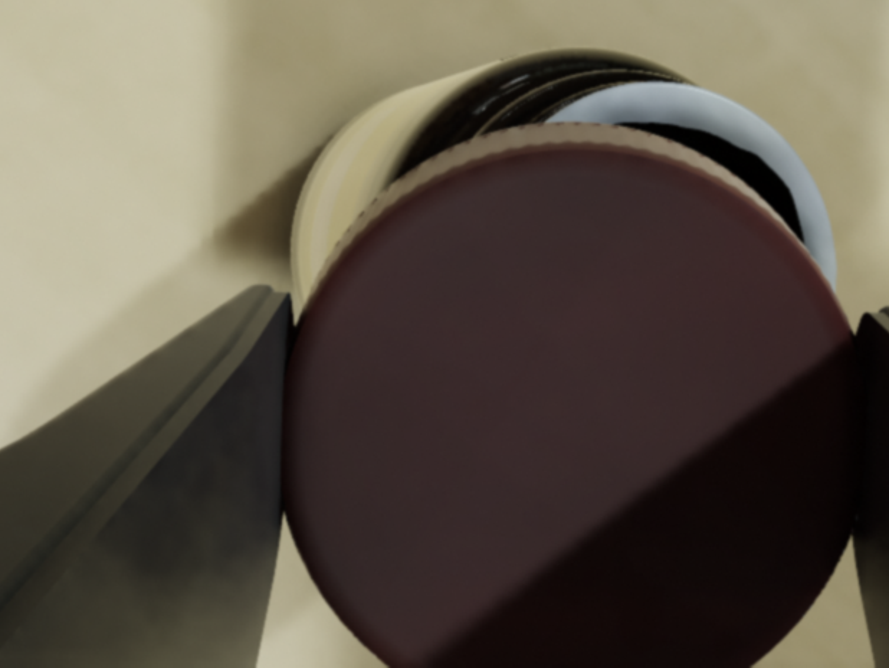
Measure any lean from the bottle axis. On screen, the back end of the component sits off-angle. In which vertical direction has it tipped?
Down

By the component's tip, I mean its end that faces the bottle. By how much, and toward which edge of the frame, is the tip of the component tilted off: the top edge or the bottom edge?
12° toward the top edge

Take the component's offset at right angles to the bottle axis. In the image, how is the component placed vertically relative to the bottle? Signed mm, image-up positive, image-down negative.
-11.4 mm

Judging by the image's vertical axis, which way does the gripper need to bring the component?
Up

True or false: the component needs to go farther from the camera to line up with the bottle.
True

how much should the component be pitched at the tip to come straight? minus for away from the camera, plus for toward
+12°
